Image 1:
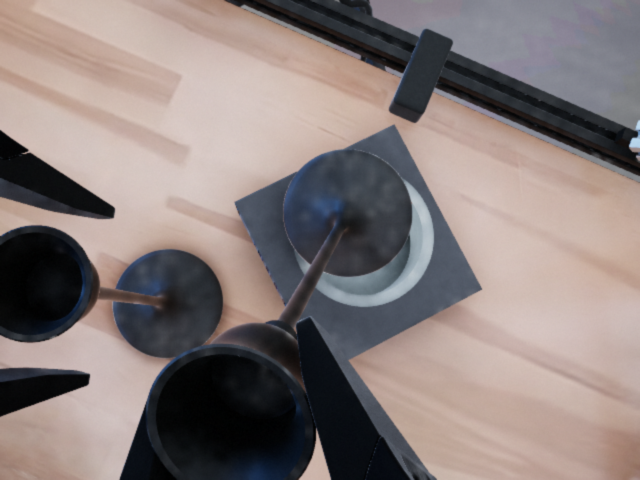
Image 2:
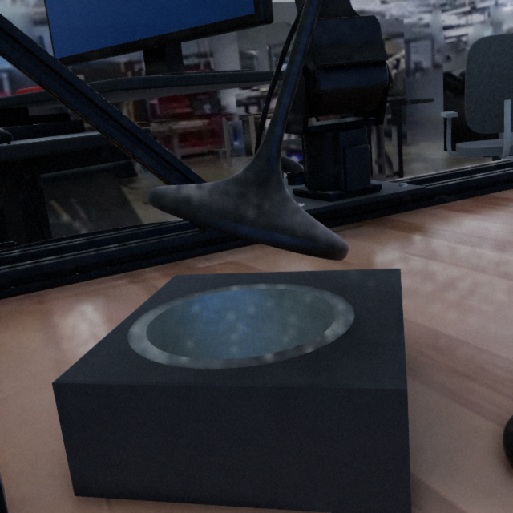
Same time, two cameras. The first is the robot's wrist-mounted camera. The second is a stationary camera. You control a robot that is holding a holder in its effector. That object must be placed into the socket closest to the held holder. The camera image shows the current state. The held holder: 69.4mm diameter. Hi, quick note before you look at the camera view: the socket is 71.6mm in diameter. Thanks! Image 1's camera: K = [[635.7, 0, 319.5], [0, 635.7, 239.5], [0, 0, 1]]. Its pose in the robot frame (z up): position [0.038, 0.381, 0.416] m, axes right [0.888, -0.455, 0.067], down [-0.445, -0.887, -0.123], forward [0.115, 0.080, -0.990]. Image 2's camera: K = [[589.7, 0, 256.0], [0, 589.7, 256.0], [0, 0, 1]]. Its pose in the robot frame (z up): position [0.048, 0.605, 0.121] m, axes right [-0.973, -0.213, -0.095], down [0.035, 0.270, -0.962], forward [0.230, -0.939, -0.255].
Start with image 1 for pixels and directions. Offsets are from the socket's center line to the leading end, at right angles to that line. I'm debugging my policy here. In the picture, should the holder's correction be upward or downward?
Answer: Downward

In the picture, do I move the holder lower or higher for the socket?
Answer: Move it lower in the picture.

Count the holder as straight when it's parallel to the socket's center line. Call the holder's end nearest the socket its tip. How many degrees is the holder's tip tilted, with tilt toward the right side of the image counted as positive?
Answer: 12°

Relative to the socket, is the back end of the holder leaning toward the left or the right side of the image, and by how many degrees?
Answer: Toward the left side, 12 degrees

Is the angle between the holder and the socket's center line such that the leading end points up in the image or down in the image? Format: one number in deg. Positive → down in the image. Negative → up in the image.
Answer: -20

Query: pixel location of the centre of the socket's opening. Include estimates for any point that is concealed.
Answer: (363, 235)

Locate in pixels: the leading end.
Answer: (347, 213)

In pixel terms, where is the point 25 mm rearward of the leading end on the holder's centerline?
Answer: (342, 222)

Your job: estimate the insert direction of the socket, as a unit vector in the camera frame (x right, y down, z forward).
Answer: [-0.07, 0.12, 0.99]

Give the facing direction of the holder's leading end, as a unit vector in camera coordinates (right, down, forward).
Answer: [0.14, -0.22, 0.97]

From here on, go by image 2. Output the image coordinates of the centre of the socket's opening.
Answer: (241, 318)

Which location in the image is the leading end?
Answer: (247, 230)

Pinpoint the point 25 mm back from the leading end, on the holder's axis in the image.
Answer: (267, 158)

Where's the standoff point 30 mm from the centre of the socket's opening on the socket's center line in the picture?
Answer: (232, 241)

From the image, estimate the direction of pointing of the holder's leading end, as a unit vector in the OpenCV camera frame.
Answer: [-0.28, 0.95, 0.12]

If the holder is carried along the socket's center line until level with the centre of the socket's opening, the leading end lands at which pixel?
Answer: (257, 331)

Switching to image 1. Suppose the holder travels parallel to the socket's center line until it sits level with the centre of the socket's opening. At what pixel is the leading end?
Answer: (340, 223)
